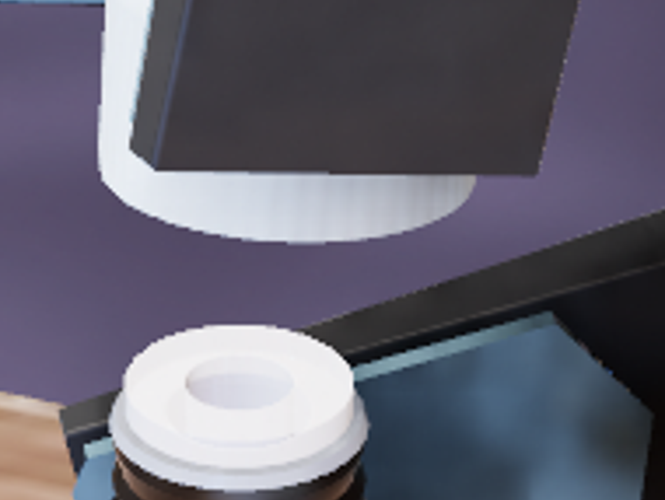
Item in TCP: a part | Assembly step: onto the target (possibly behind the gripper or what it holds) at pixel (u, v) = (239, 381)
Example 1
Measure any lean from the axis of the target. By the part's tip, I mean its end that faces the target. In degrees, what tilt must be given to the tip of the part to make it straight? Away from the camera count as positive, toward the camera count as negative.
+7°

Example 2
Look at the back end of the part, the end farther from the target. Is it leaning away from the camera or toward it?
Away

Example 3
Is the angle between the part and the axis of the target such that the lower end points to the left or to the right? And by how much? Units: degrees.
2 deg left

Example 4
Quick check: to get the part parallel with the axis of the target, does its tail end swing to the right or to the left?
left

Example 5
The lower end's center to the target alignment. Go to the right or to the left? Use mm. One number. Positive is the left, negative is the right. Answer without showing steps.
3.4

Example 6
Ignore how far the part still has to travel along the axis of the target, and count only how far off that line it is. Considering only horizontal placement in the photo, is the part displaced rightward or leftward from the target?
It's displaced rightward.
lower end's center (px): (287, 171)
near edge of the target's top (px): (238, 441)
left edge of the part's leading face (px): (98, 164)
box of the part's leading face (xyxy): [99, 103, 476, 242]
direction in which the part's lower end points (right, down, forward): [-0.02, 0.92, 0.39]
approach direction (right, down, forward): [0.02, 0.87, 0.50]
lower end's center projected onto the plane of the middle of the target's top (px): (285, 382)
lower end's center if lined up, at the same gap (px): (239, 169)
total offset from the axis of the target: 3.4 mm
